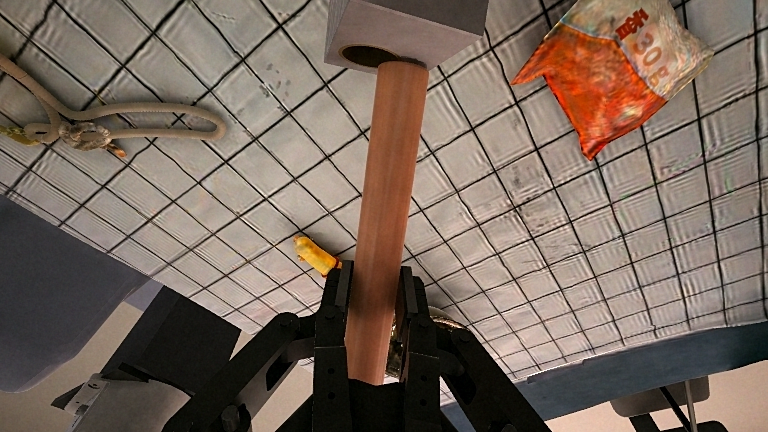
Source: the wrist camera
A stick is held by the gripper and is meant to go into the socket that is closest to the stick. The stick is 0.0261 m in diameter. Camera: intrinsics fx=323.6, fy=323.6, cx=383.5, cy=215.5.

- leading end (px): (403, 68)
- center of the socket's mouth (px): (370, 57)
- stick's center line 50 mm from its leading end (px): (390, 168)
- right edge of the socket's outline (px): (398, 61)
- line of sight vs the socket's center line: 71°
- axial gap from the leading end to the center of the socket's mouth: 2 mm
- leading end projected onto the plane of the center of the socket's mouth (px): (404, 65)
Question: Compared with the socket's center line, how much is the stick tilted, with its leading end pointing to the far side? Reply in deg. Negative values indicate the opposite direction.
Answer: -3
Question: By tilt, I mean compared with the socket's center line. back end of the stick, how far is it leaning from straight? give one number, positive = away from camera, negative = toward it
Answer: +3°
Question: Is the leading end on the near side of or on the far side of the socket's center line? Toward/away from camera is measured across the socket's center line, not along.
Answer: far side
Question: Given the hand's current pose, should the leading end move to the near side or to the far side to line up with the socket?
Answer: near side
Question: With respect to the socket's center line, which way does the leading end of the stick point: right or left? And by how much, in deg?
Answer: 0°
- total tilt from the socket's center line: 3°
